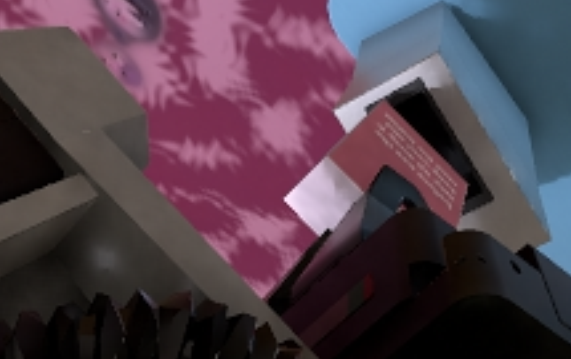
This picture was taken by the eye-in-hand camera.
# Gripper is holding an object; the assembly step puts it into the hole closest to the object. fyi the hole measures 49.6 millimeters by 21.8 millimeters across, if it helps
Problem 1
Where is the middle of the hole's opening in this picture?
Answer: (430,154)
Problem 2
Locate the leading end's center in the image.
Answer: (409,157)
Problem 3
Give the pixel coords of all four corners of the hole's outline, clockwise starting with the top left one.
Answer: (375,116), (421,90), (483,191), (437,214)
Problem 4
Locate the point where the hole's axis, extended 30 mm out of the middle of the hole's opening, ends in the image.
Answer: (425,187)
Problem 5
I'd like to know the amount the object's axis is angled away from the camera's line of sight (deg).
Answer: 21
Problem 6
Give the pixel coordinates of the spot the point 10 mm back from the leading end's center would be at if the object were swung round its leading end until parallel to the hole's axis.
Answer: (406,167)
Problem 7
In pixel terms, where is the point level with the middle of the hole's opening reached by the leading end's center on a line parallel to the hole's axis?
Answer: (410,148)
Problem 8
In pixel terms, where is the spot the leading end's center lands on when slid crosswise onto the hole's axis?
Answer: (428,163)
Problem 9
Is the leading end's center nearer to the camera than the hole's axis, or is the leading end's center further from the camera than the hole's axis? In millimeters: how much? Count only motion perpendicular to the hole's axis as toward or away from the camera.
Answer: 1 mm nearer
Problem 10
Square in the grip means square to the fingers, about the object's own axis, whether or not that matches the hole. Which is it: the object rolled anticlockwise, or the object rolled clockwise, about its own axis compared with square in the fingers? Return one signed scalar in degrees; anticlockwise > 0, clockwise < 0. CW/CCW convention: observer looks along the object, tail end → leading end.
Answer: 0
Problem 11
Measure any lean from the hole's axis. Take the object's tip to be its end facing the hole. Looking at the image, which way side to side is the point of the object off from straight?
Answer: Right
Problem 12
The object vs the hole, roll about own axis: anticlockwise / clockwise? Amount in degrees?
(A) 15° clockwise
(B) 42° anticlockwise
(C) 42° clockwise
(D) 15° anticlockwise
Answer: D
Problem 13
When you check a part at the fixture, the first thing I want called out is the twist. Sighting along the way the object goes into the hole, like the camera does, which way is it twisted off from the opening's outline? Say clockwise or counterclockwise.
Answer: counterclockwise
